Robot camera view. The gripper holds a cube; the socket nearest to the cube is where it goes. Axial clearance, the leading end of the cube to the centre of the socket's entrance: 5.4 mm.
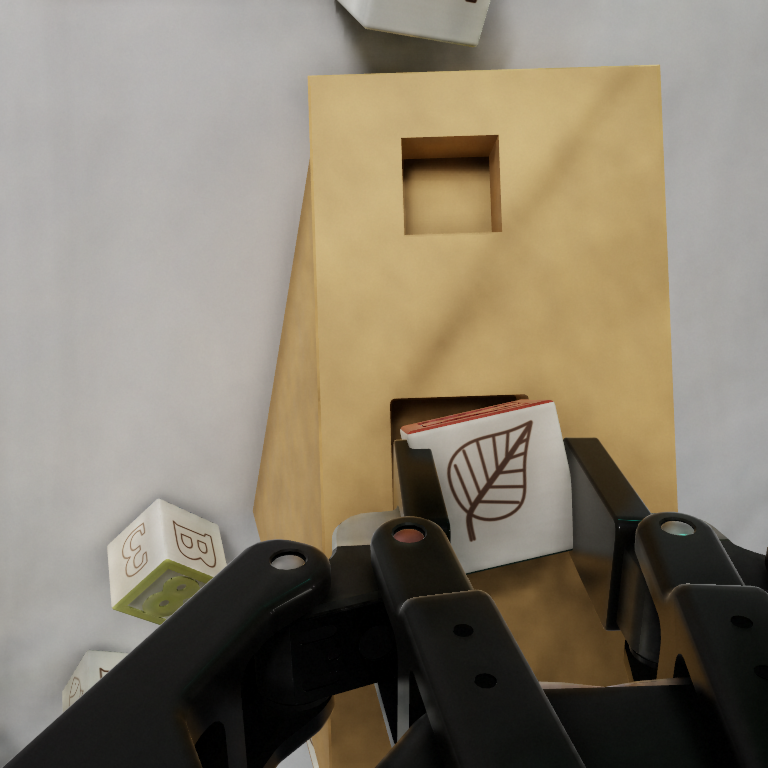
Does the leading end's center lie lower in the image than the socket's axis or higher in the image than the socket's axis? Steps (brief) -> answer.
Leading end at [476, 475], socket at [461, 465]
Gap along the axis ≈ 5.4 mm
Pushed straight in, it lands at [473, 473]
Its miss has a component of 7.8 px toward the bottom of the picture
Scale that way ≈ 4.19 px/mm
Offset = 7.8 / 4.19 = 1.9 mm
=> lower
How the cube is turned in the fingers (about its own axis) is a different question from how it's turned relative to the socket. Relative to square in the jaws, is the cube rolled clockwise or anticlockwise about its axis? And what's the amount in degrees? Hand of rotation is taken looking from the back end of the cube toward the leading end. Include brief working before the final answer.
Across its leading end, its midline runs from [412, 490] to [539, 461]
Square in the fingers, that would run from [411, 477] to [540, 474]
So it's rolled about 11° anticlockwise
=> anticlockwise, 11°
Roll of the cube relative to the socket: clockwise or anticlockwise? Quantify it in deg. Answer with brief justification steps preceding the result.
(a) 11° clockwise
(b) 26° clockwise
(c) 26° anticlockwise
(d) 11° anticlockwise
Across its leading end, its midline runs from [412, 490] to [539, 461]
Matched to the socket, that would run from [411, 478] to [540, 473]
So it's rolled about 11° anticlockwise
=> d
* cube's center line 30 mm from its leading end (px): [497, 490]
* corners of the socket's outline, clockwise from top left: [389, 398], [528, 394], [533, 533], [393, 538]
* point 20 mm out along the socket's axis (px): [470, 473]
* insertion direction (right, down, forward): [0.00, 0.02, 1.00]
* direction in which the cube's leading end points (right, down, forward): [-0.03, 0.01, 1.00]
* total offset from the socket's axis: 3.4 mm
